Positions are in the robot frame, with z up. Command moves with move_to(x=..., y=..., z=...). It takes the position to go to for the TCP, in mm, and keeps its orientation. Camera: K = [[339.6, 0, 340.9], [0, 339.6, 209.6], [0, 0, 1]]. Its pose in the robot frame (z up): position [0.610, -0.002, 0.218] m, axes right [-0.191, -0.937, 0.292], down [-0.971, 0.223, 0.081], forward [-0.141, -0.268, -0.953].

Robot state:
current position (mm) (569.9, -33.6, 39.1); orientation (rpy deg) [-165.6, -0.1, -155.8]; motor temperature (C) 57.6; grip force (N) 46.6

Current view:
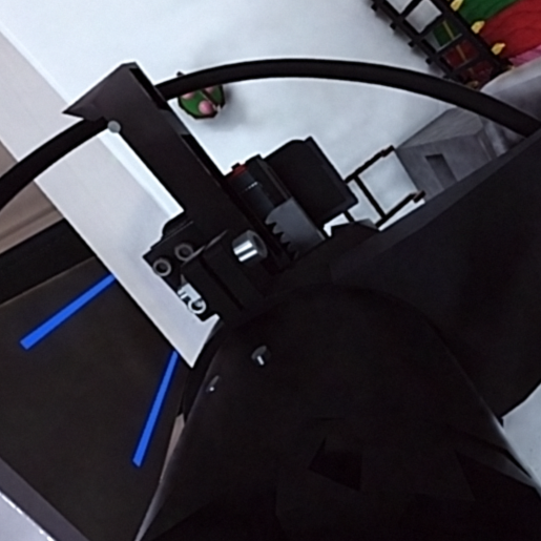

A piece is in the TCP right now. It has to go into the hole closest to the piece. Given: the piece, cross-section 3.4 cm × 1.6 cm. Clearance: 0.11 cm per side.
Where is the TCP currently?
(569.9, -33.6, 39.1)
